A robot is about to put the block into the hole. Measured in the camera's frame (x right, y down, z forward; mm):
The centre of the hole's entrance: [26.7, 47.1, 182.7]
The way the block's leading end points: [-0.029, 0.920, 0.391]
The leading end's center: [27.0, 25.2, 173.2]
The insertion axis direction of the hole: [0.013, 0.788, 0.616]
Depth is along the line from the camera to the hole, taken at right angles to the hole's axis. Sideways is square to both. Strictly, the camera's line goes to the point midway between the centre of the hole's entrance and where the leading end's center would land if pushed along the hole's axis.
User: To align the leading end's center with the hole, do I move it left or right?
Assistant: right

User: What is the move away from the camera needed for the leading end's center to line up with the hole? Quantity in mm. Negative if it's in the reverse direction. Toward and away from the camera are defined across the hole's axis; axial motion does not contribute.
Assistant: -6

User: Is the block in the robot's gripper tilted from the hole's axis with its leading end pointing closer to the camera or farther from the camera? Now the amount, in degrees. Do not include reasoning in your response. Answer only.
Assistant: closer, 15°
